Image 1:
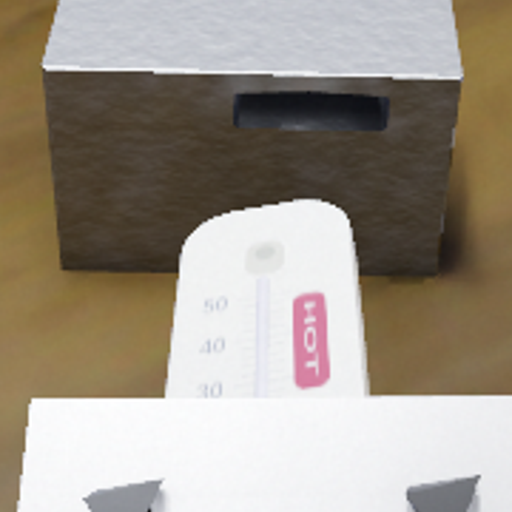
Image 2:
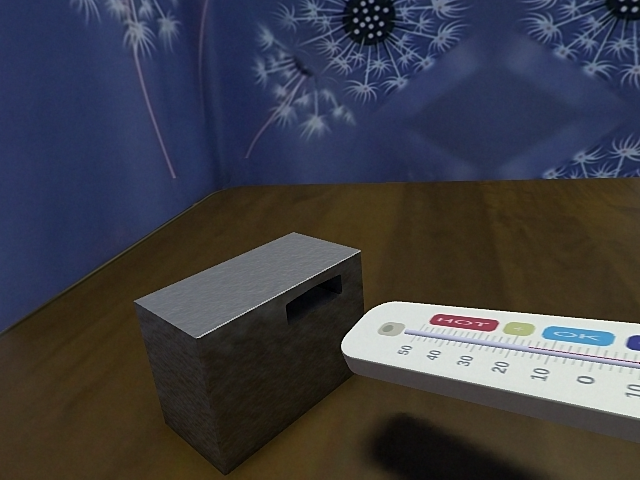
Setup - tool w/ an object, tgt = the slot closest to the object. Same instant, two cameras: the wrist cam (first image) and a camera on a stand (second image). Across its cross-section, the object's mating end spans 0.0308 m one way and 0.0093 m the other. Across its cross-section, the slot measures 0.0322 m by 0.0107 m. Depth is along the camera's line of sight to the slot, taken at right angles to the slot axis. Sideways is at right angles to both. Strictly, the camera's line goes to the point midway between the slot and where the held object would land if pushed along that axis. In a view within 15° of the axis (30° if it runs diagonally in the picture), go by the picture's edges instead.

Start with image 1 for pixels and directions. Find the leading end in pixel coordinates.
(269, 223)
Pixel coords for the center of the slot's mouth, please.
(311, 110)
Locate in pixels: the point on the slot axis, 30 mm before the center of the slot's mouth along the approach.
(311, 222)
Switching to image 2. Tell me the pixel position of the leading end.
(358, 333)
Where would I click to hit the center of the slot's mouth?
(315, 298)
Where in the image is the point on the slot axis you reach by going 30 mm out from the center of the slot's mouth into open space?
(374, 320)
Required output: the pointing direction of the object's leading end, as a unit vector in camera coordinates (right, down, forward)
[-0.70, 0.02, 0.71]
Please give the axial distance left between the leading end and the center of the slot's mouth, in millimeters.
28.8 mm
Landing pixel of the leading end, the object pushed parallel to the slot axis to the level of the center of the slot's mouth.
(302, 309)
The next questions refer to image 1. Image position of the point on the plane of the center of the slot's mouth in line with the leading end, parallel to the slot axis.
(273, 116)
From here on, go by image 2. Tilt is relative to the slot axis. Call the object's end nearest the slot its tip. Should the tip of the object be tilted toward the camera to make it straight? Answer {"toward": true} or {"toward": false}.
{"toward": true}
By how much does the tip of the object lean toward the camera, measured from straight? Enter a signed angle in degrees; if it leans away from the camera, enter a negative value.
-7.2°
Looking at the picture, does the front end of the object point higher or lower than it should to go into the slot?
lower
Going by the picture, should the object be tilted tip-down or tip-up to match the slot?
tip-up
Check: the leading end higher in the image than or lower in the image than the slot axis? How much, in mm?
Lower, 6.3 mm
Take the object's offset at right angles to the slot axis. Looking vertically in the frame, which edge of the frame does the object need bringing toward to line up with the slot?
The top edge
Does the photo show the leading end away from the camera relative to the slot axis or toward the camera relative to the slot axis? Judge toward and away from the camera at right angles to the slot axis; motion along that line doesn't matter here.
Toward
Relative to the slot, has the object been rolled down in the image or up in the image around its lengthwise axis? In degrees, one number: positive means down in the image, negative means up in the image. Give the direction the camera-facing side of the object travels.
11.6
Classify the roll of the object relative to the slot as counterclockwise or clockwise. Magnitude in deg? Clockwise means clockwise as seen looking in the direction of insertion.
Counterclockwise, 11.6°
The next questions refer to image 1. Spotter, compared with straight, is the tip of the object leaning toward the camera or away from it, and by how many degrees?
Away from the camera, 12.5°
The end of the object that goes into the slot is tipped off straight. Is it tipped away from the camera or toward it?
away
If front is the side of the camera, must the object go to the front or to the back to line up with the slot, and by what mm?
To the front, 1.7 mm.
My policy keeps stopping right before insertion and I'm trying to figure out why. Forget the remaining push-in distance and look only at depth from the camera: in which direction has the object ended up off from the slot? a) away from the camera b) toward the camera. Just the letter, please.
a
